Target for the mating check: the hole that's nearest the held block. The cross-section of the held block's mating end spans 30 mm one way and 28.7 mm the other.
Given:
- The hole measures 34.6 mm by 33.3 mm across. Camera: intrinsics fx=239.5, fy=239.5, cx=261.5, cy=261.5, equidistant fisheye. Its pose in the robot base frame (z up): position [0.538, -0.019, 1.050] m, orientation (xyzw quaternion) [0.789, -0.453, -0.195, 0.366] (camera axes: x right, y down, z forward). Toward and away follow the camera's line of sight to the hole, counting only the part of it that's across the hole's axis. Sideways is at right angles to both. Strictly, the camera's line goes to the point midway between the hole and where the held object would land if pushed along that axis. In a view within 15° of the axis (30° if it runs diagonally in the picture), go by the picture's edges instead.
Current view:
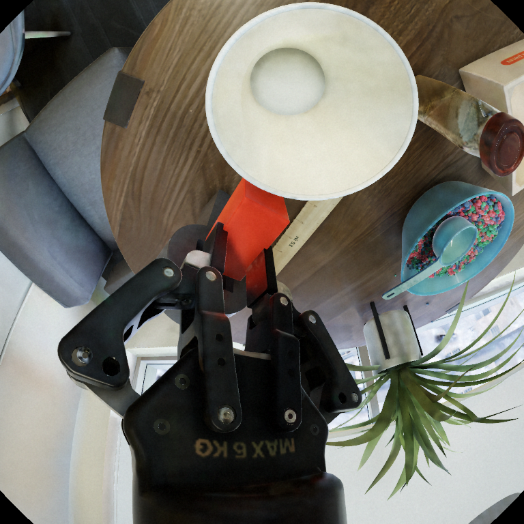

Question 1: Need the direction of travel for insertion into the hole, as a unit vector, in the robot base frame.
[-0.98, 0.19, 0.00]
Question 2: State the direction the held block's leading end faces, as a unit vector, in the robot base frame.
[-0.99, 0.06, 0.08]
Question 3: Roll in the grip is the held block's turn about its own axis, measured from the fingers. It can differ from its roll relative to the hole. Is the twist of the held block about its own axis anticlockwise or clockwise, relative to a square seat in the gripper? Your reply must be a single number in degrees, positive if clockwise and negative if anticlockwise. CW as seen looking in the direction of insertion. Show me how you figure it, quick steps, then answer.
Across its leading end, its midline runs from (203, 251) to (240, 267)
Square in the fingers, that would run from (203, 251) to (240, 266)
So it's rolled about 1° clockwise
So: 1
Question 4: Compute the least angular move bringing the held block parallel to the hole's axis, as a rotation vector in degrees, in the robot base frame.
[-1, -5, -7]
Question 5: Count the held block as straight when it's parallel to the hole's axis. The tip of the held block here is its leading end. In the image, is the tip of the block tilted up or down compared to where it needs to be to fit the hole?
down
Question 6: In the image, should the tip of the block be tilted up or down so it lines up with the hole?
up
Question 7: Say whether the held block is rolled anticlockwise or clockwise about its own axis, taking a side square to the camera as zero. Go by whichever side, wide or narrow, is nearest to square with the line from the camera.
Anticlockwise
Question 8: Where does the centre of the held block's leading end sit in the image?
(222, 259)
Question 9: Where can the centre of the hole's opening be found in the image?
(215, 265)
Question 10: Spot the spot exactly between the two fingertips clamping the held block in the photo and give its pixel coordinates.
(237, 243)
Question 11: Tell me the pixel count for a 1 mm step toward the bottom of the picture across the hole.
1.4
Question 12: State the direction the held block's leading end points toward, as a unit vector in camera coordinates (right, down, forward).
[-0.56, 0.61, 0.56]
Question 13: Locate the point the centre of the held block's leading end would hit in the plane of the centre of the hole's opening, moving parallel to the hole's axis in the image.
(215, 265)
